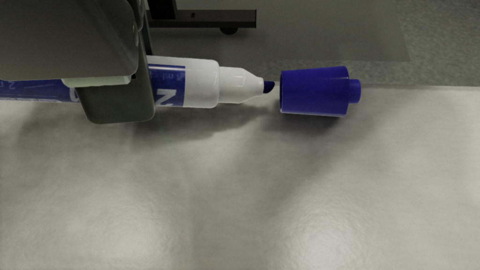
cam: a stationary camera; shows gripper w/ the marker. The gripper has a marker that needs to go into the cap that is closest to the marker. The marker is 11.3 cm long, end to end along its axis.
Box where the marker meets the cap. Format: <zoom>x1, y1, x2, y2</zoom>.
<zoom>200, 30, 310, 140</zoom>
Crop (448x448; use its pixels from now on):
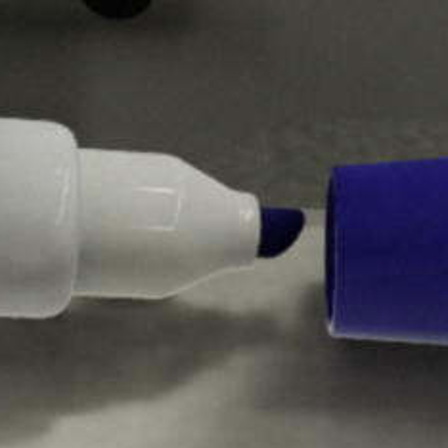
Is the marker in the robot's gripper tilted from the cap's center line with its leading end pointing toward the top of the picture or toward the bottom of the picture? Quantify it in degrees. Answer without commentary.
Down, 3°
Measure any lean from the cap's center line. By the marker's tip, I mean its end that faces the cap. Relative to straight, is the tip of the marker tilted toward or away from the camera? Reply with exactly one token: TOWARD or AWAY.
AWAY
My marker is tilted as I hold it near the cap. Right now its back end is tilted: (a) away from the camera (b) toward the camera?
b
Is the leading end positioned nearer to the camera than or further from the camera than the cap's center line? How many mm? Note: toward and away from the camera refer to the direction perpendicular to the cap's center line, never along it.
Can't tell exactly from this view: somewhere between 1.0 mm nearer and 10.0 mm further. I'd look again from closer, or from another side.
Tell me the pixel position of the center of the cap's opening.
(330, 252)
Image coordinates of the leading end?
(302, 224)
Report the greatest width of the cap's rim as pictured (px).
148 px
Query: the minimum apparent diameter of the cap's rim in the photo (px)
10 px
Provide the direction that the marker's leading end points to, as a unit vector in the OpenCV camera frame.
[0.98, 0.02, 0.22]
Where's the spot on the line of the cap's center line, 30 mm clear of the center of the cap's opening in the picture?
(1, 254)
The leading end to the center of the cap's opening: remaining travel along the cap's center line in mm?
2.5 mm
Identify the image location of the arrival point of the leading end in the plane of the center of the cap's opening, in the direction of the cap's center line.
(329, 224)
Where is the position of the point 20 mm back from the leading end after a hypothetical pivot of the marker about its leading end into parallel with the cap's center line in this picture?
(84, 226)
